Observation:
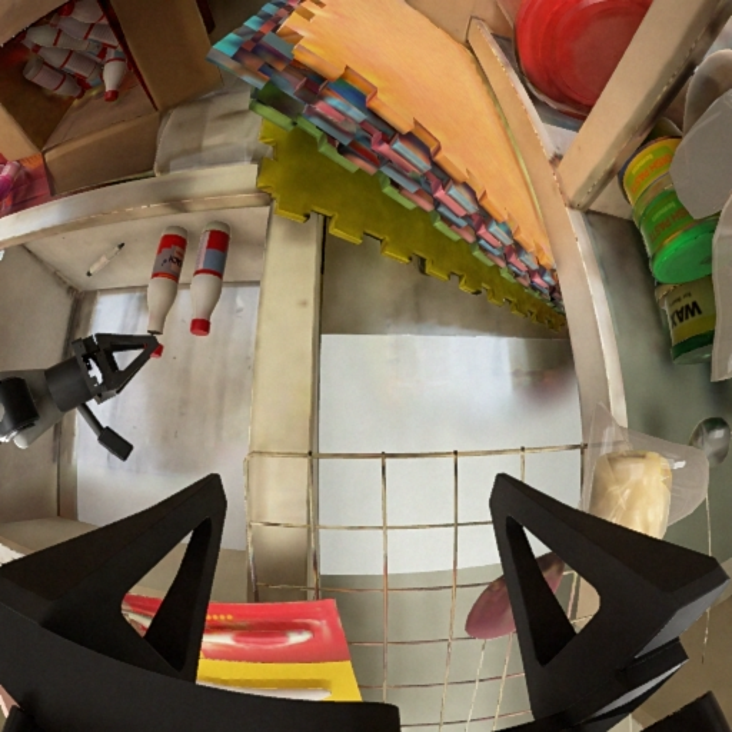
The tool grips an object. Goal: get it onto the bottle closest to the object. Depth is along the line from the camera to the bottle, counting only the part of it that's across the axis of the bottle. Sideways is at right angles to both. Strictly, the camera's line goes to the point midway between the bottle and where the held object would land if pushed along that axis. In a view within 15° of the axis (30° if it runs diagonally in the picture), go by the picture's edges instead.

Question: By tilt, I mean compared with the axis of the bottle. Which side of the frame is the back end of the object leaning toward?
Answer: Left
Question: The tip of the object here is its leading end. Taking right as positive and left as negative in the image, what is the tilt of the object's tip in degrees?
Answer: 7°
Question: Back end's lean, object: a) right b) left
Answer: b
